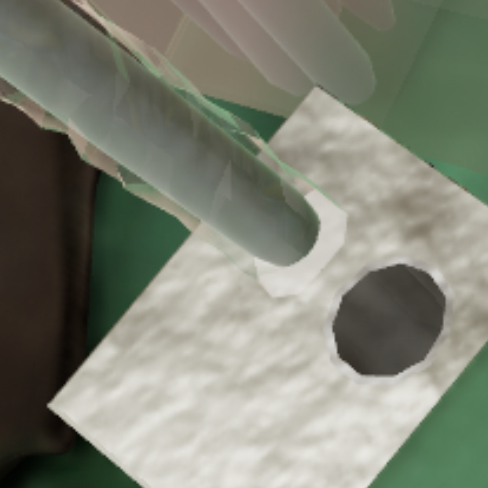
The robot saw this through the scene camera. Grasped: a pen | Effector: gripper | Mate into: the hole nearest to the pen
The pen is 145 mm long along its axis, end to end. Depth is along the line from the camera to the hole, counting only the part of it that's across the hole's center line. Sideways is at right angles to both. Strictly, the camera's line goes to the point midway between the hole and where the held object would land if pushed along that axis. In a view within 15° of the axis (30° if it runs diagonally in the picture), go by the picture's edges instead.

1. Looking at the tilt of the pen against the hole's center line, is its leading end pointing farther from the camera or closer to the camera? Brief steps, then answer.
Leading end at (300, 242)
50 mm back along its center line: (41, 47)
If it were straight, that would be at (124, 67)
The difference has a component of 84.0 px farther from the camera
At about 6.26 px/mm, that's 84.0 / 6.26 = 13.4 mm
Its top leans asin(13.4 / 50) = 16° that way, so its leading end points closer to the camera
So: closer

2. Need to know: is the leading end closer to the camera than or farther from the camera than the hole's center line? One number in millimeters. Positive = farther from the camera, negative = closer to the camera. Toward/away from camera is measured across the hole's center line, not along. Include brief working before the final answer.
Leading end at (300, 242), hole at (389, 320)
Gap along the axis ≈ 24.2 mm
Pushed straight in, it lands at (372, 314)
Its miss has a component of 16.1 px farther from the camera
Scale that way ≈ 5.82 px/mm
Offset = 16.1 / 5.82 = 2.8 mm
So: 2.8
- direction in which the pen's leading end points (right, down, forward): [0.57, 0.43, 0.70]
